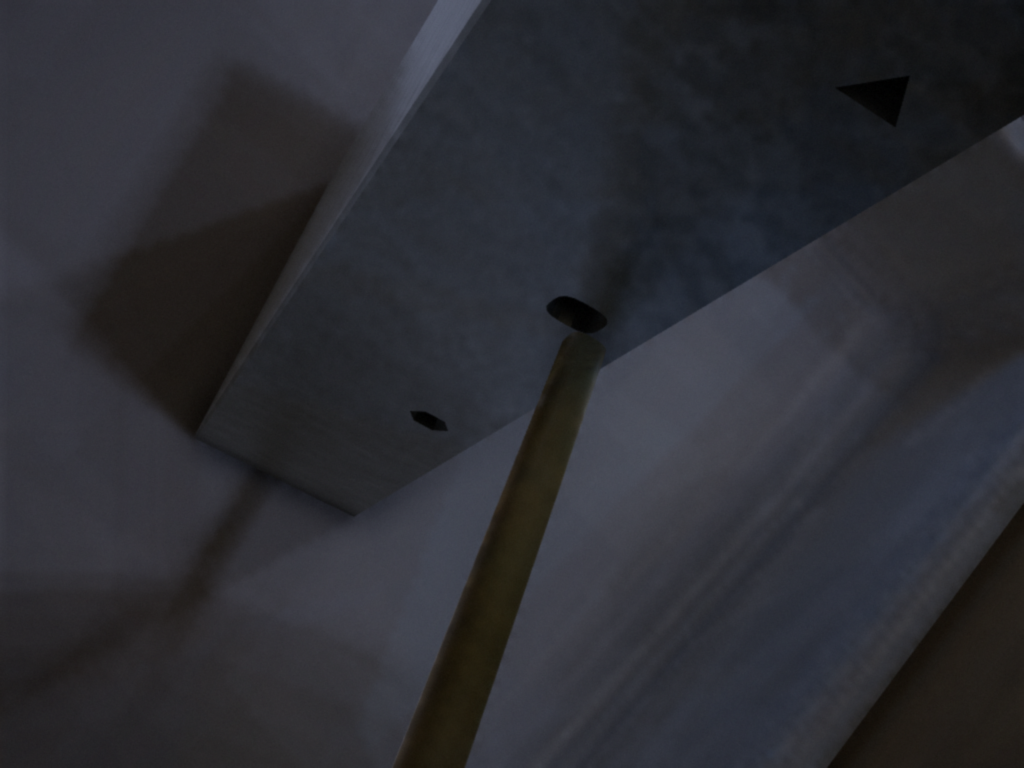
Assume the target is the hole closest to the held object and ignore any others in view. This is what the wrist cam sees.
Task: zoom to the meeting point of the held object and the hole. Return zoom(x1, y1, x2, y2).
zoom(410, 240, 720, 550)
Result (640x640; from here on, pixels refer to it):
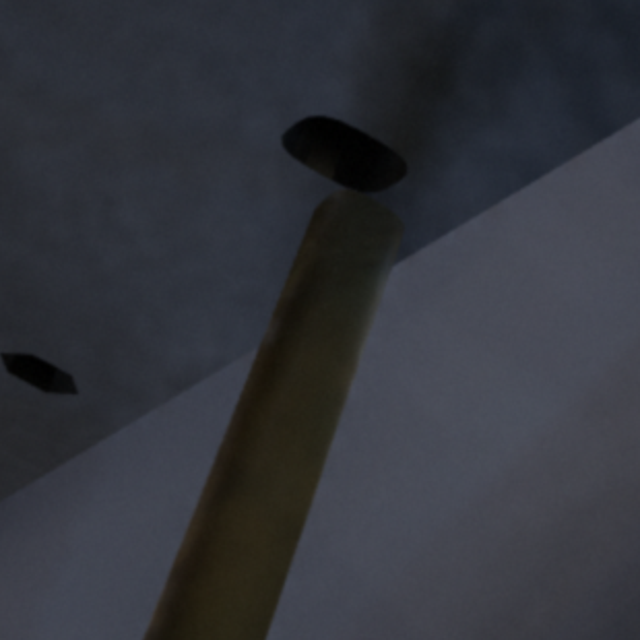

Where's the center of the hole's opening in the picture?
(343, 155)

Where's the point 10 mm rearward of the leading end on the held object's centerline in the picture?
(297, 386)

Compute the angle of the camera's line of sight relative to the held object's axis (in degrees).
51.9

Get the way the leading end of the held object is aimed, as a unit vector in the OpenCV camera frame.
[0.31, -0.76, 0.58]

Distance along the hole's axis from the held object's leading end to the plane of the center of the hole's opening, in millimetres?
2 mm

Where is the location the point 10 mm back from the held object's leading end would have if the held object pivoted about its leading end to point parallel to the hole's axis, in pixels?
(285, 405)

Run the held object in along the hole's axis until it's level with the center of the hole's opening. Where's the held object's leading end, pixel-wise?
(371, 189)

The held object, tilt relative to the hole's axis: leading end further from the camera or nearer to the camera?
Further

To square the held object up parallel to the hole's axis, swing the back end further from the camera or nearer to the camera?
Further

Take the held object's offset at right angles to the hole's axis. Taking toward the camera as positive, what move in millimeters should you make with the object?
2 mm

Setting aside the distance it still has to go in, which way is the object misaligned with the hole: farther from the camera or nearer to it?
Farther
